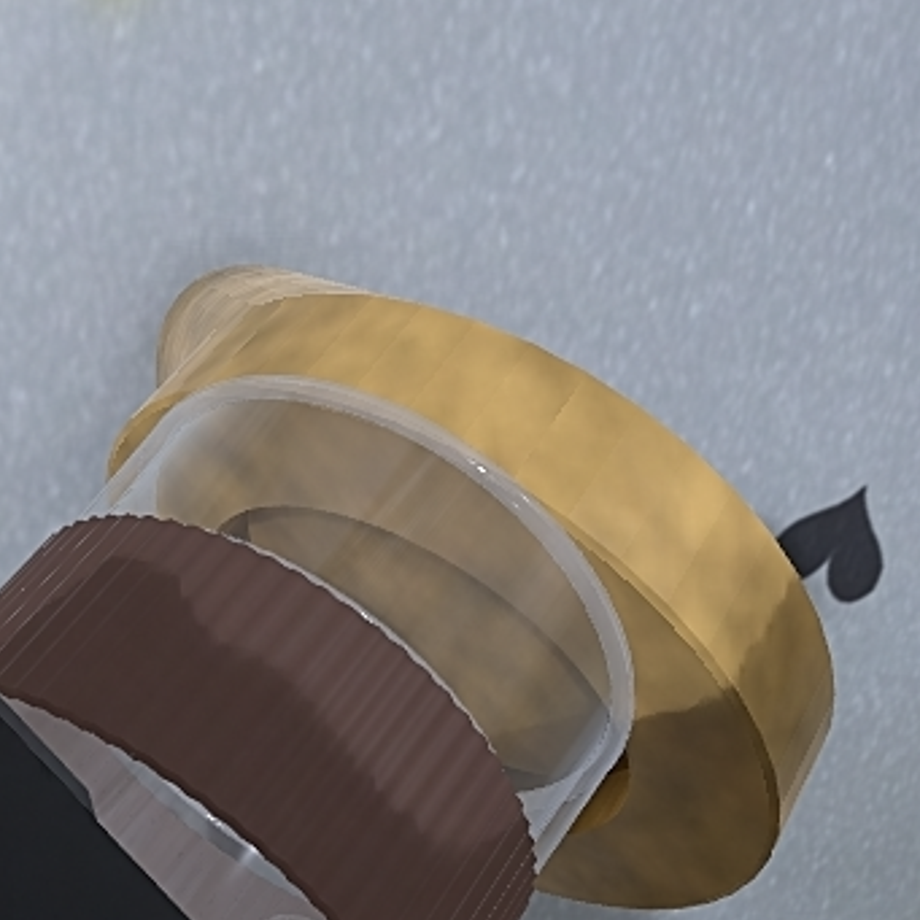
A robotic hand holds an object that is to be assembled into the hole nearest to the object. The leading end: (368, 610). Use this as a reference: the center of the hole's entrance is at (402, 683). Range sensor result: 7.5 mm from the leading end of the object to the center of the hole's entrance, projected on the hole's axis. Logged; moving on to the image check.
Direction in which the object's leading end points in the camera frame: [0.54, -0.66, 0.53]
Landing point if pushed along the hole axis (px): (398, 569)
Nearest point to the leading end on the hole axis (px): (376, 720)
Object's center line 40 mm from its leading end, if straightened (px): (189, 856)

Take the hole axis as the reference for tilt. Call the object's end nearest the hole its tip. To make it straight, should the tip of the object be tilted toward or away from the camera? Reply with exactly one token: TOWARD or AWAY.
TOWARD

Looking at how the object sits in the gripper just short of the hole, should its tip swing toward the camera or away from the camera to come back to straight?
Its tip should swing 7° toward the camera.

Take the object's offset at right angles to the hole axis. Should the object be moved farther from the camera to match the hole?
Yes

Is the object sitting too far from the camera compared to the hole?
No
